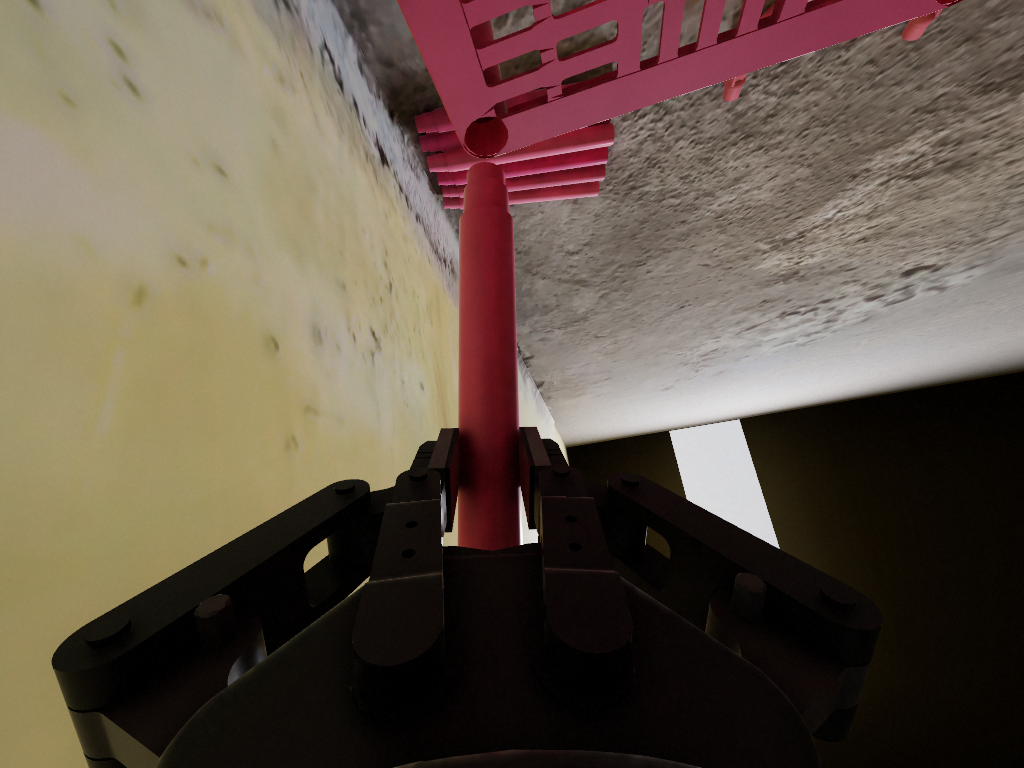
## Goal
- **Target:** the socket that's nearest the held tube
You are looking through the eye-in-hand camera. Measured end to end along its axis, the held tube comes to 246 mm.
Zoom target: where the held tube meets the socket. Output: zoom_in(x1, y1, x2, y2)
zoom_in(380, 70, 630, 320)
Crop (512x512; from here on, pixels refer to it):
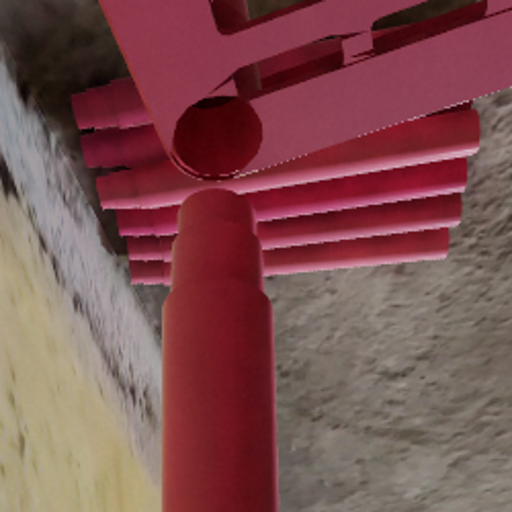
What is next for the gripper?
Swing the held tube's back end 7.0° to the right and 3.6° toward the viewer, pivoting on its leading end. Shift the held tube 3.3 mm to the right. Then push it straight in.
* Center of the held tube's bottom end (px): (216, 218)
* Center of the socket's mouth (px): (218, 137)
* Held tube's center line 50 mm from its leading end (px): (219, 417)
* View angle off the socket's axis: 41.5°
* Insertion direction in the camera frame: [-0.14, -0.95, 0.28]
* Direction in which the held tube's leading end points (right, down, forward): [-0.02, -0.98, 0.22]
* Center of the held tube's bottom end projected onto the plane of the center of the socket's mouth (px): (204, 139)
